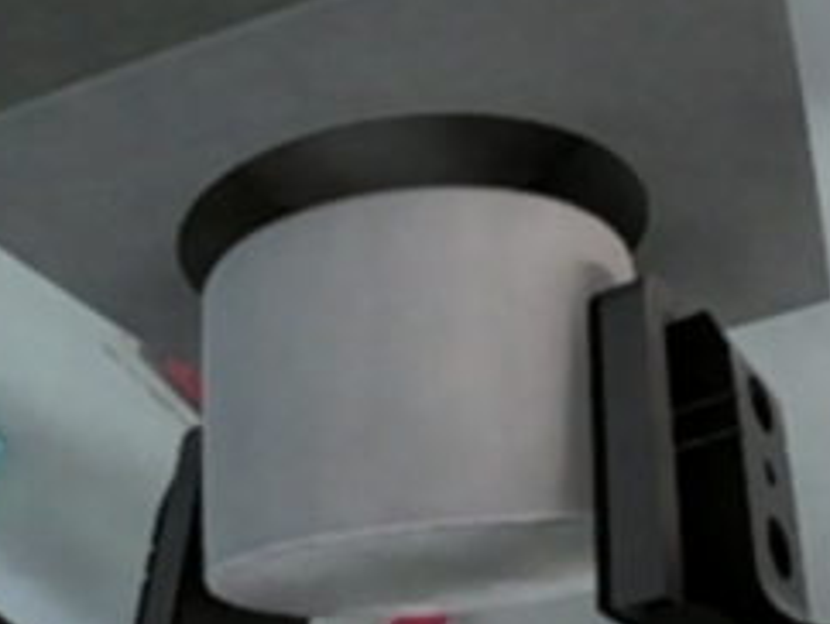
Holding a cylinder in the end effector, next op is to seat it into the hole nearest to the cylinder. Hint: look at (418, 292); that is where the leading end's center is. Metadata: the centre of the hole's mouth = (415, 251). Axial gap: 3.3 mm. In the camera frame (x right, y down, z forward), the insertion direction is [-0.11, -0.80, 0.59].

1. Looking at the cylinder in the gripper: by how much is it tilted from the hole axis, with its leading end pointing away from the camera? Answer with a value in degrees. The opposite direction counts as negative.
-1

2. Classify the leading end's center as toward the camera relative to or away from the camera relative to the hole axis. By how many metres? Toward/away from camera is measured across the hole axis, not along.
away, 0.005 m

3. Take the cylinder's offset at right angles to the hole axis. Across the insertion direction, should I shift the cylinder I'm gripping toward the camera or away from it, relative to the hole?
I should shift it toward the camera.

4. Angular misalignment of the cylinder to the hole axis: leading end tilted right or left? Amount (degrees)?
right, 1°

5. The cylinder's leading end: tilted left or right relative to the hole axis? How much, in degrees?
right, 1°

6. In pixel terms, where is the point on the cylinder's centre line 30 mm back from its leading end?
(440, 522)

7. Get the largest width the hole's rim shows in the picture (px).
473 px

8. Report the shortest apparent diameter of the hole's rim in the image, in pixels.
230 px

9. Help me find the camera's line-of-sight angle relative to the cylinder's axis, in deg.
65°

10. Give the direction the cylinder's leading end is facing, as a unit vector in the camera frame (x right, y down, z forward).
[-0.09, -0.81, 0.58]

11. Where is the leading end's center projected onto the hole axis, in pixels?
(417, 274)

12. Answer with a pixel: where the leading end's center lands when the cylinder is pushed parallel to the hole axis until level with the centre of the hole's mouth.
(415, 269)

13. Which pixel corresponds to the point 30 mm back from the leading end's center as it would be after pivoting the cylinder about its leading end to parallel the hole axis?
(442, 521)
